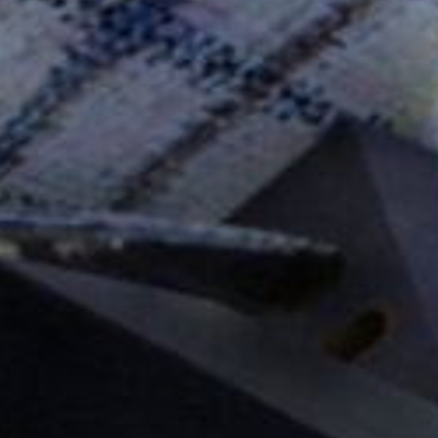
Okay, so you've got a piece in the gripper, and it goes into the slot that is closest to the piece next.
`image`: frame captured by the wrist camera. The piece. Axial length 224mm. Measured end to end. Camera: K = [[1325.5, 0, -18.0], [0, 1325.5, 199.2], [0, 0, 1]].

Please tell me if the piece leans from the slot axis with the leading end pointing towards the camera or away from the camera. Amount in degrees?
Away, 8°
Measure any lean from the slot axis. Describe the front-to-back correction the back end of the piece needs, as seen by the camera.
Leaning away from the camera
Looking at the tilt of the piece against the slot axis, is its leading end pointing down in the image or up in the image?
Up
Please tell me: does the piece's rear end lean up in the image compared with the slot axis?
No
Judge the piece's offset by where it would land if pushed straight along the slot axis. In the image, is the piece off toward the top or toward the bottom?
Top
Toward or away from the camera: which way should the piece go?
Toward the camera
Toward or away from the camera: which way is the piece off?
Away from the camera
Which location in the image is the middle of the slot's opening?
(338, 349)
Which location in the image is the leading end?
(321, 285)
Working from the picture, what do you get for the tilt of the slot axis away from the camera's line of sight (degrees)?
44°
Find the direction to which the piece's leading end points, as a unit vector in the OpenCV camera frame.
[0.78, 0.13, 0.62]
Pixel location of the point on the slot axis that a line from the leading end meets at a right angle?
(330, 347)
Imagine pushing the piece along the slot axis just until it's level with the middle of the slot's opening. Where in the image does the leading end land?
(329, 288)
